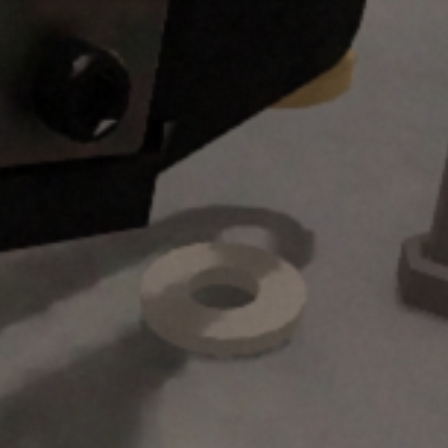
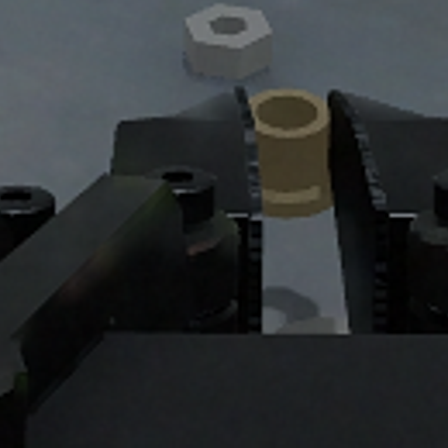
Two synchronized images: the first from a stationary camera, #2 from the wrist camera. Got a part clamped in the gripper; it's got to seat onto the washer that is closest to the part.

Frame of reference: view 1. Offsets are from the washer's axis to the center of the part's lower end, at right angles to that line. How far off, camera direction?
11.3 mm too far from the camera.
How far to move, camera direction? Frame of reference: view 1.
11.3 mm toward the camera.
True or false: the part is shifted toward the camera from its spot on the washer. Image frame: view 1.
False
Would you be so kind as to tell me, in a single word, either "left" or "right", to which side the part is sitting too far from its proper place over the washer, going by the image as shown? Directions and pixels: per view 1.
right
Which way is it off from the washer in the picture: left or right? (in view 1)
Right
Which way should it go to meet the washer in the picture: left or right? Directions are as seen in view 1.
Left
